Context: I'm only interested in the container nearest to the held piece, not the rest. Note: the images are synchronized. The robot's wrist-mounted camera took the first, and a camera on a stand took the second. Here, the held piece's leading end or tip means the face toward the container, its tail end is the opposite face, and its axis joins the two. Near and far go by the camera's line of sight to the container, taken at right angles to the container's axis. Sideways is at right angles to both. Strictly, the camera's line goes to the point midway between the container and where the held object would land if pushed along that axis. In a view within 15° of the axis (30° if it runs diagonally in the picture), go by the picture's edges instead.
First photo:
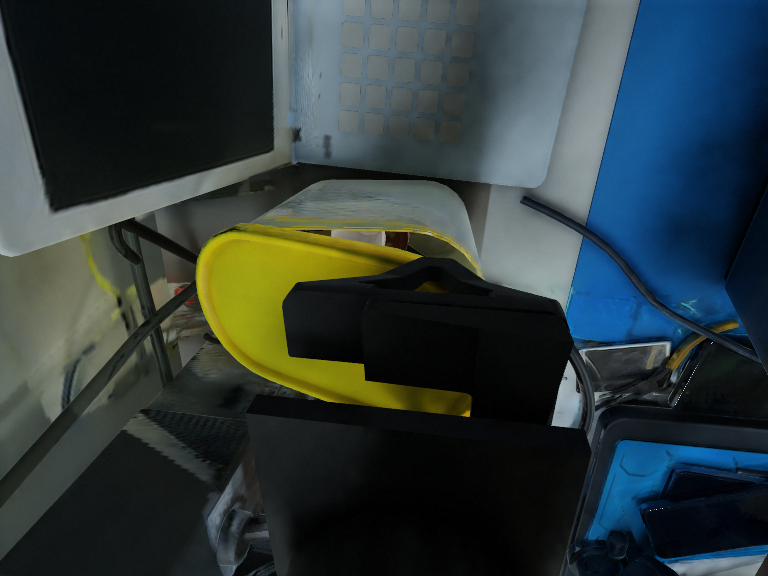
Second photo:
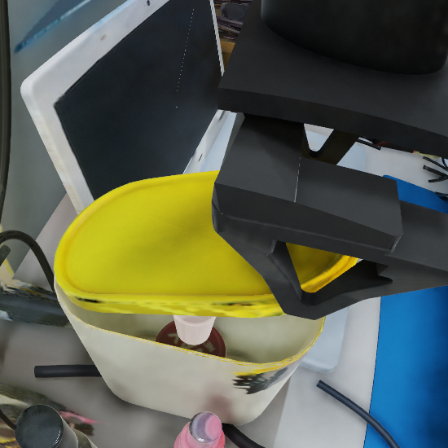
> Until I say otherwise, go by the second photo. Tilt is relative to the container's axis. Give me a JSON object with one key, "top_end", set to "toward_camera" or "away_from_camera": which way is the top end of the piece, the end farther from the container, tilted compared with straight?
{"top_end": "away_from_camera"}

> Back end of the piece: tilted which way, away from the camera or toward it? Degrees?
Away from the camera, 4°

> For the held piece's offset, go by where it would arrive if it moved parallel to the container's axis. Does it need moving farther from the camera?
No.

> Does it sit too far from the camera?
Yes.

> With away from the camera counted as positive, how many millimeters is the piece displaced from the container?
3.8 mm

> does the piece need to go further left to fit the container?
yes

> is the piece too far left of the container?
no

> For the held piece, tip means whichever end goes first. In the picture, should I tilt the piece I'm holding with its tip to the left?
Yes

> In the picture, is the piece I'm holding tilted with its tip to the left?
No
